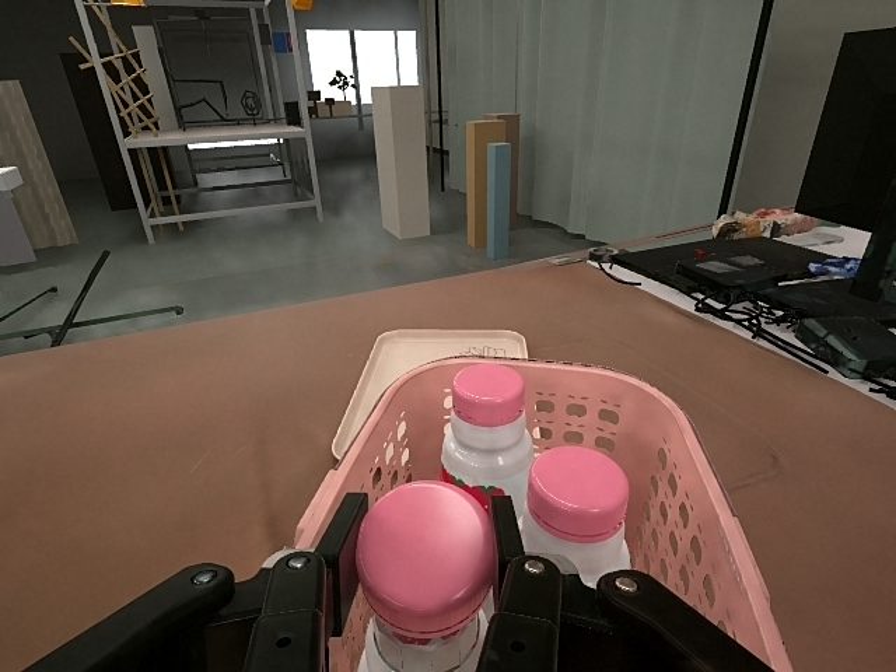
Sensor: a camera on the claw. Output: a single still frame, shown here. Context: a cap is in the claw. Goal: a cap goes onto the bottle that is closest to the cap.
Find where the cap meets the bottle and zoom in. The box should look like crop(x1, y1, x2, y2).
crop(320, 422, 570, 672)
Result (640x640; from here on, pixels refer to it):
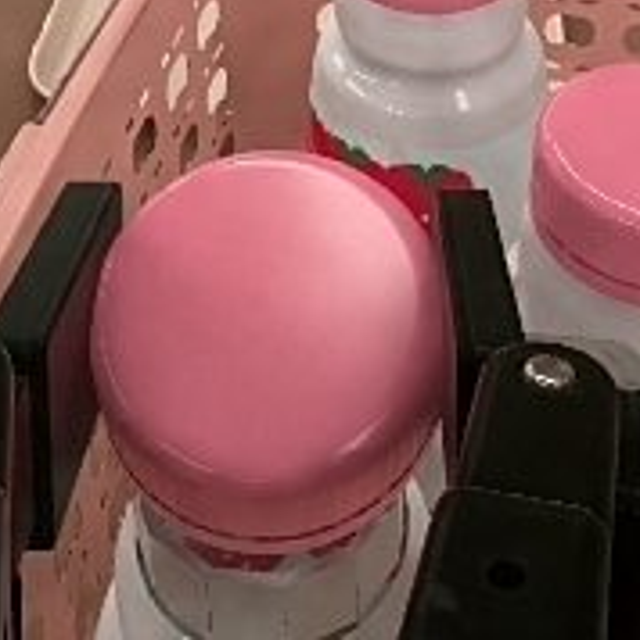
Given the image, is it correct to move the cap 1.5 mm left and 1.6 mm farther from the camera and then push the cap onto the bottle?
No. Tilt the cap's top 14° farther from the camera, pivoting on its lower end. Then make that move, and slide it straight on.
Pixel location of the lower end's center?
(273,365)
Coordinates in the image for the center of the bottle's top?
(267,446)
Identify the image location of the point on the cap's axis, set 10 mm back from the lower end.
(270,324)
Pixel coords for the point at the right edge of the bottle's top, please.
(403,430)
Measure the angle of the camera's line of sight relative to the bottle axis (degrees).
36
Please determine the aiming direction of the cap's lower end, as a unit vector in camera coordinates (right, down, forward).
[0.01, 0.76, 0.65]
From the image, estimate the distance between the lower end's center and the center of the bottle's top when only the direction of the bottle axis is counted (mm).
16.5
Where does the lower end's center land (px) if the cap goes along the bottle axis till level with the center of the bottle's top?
(280,456)
